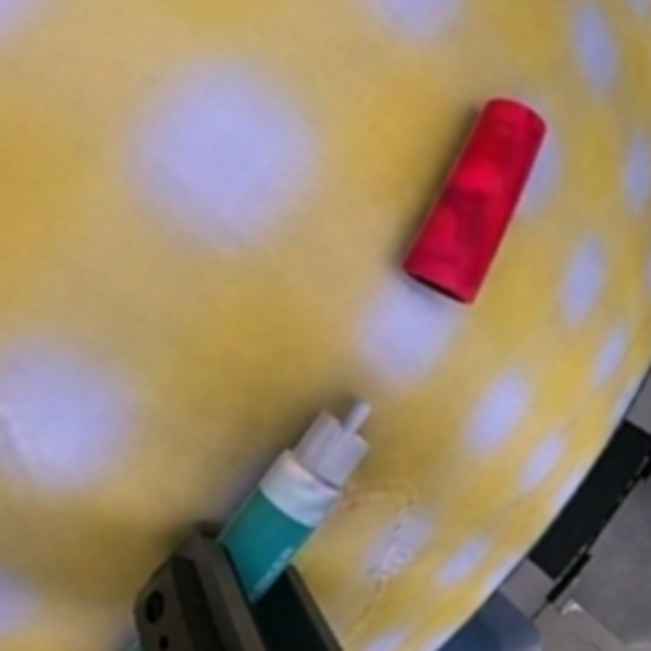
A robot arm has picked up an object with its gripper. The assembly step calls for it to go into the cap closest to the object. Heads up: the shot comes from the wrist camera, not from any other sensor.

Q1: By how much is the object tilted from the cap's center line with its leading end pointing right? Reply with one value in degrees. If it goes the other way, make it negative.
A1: +7
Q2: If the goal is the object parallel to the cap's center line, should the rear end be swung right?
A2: Yes
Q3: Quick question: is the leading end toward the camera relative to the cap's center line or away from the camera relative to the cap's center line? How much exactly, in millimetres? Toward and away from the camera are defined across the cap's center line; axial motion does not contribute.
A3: Unclear from this view: probably between 9.0 mm toward and 10.0 mm away. A closer look or another angle would help.
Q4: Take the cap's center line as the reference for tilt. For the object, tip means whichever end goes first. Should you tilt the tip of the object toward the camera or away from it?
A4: toward
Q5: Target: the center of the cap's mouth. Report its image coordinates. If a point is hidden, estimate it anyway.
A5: [436, 286]
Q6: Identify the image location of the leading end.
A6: [367, 400]
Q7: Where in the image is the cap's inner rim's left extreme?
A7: [405, 271]
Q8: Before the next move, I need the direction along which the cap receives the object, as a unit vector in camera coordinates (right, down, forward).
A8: [0.43, -0.88, -0.21]
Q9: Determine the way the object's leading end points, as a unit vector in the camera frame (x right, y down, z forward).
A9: [0.59, -0.81, -0.01]
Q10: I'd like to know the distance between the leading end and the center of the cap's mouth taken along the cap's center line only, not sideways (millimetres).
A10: 27.0 mm
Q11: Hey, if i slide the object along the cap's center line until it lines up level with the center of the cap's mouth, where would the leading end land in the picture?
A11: [428, 282]
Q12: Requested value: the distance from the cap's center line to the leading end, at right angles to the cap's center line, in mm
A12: 1.8 mm
